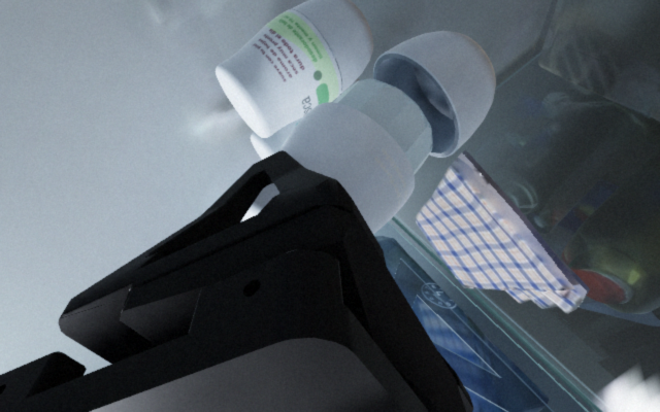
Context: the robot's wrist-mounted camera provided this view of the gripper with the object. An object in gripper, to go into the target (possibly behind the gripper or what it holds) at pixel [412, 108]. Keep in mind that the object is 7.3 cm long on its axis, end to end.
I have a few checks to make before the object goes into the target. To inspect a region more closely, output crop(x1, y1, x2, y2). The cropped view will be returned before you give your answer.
crop(270, 20, 490, 240)
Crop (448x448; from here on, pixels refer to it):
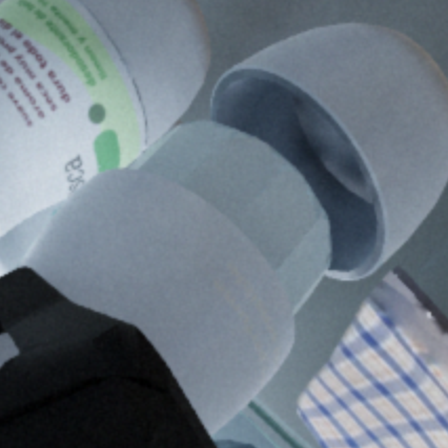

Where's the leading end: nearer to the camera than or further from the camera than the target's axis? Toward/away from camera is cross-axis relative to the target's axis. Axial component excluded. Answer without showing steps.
Further

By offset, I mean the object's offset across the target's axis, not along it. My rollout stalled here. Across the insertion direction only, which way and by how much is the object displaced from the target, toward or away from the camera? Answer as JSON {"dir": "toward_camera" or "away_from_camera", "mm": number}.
{"dir": "away_from_camera", "mm": 2.3}

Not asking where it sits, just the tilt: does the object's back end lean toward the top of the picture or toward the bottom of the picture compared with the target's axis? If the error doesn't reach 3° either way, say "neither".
Down

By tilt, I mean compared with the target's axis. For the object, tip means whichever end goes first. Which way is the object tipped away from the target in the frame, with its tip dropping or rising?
rising

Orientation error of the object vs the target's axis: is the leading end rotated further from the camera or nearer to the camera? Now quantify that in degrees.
10.3° further

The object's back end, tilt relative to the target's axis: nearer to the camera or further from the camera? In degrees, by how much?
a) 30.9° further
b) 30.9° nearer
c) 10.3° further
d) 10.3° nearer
d

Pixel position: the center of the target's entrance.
[291, 180]

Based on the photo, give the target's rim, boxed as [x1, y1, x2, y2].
[217, 78, 377, 271]

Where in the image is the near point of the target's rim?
[344, 140]

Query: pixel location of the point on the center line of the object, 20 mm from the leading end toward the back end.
[185, 272]

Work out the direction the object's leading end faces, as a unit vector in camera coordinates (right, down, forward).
[0.62, -0.71, 0.34]

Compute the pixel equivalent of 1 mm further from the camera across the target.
2.4

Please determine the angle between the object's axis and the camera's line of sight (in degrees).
55.3

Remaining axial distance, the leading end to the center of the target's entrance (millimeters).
13.0 mm

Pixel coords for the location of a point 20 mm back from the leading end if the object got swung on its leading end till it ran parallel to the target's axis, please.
[168, 264]

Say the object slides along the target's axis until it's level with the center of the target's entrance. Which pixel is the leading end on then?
[283, 178]

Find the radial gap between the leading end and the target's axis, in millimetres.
2.6
